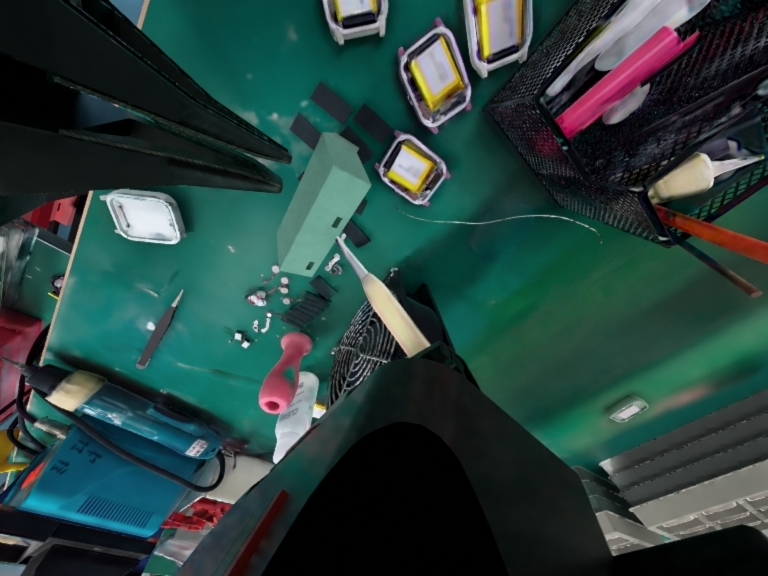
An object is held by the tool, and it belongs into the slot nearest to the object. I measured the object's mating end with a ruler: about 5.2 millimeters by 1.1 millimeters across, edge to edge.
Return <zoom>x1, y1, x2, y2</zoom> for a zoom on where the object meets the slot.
<zoom>300, 180, 400, 280</zoom>
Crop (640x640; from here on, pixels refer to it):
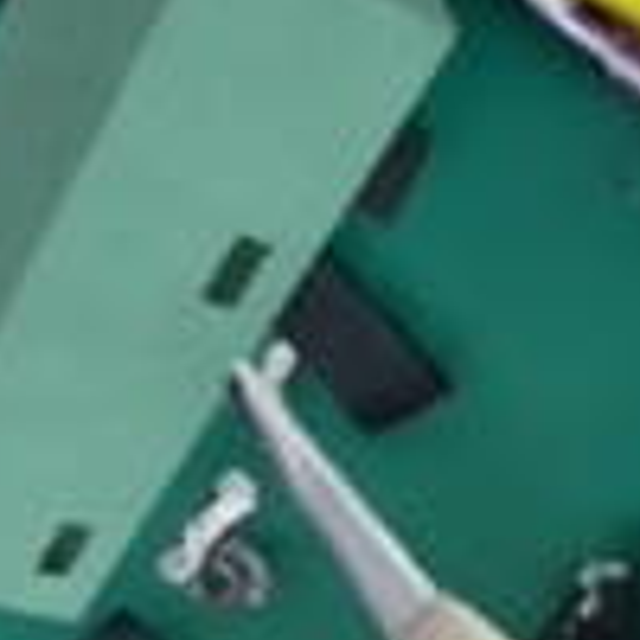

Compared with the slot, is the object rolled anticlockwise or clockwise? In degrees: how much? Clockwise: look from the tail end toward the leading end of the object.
Hard to tell from this view: somewhere between 24° clockwise and 6° anticlockwise. A closer look or another angle would help.

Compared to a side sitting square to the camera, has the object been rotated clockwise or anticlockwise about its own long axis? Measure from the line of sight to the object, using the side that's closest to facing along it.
anticlockwise

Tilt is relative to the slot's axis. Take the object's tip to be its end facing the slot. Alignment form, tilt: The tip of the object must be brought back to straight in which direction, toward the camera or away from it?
The tip must be brought back 5° away from the camera.

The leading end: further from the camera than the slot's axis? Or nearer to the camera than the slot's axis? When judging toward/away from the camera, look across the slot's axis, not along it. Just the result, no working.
further

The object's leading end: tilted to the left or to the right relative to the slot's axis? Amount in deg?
left, 17°

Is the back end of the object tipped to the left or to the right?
right

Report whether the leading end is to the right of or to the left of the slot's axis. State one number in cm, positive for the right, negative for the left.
-0.2

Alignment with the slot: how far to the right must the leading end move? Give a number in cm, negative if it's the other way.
0.2

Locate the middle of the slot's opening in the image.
(235, 272)

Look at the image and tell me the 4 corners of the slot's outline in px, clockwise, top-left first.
(239, 232), (273, 245), (232, 311), (199, 299)

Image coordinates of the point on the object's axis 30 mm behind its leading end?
(415, 617)

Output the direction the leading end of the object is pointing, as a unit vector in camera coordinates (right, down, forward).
[-0.54, -0.71, 0.44]

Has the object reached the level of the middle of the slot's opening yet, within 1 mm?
no

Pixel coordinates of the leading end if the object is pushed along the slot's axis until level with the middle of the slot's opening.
(225, 335)

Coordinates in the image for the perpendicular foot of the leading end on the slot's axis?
(245, 308)
